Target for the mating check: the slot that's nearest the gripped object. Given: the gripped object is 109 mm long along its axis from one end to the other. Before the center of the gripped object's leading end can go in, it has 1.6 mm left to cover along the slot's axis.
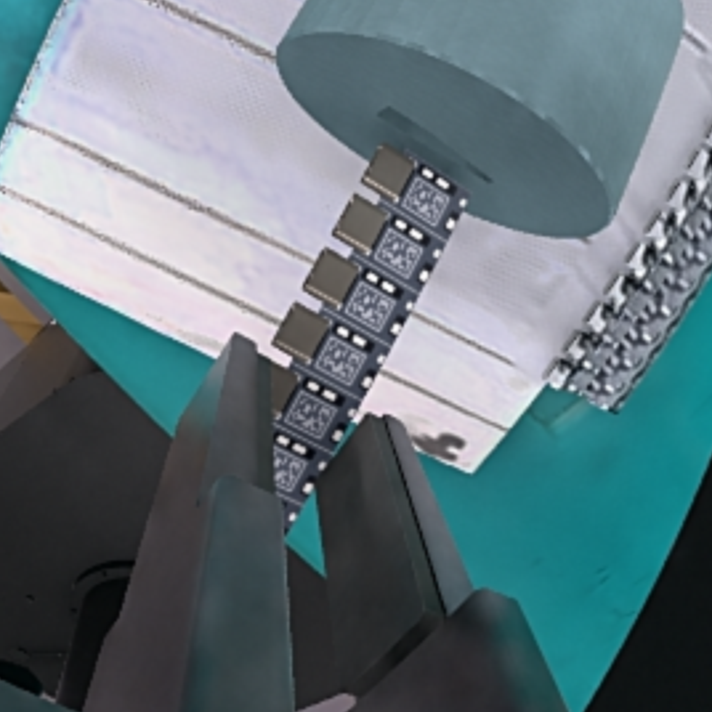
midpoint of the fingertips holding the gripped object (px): (292, 422)
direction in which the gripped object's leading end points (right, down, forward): [0.47, -0.88, 0.06]
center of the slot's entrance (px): (438, 146)
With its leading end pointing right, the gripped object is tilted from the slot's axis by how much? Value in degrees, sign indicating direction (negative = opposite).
0
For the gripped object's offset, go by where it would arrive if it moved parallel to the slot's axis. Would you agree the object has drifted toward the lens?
No
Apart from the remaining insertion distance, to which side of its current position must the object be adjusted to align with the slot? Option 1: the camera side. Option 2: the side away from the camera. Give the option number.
1
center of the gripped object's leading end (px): (429, 165)
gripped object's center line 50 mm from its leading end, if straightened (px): (300, 409)
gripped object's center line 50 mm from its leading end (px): (301, 409)
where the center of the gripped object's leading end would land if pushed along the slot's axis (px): (433, 157)
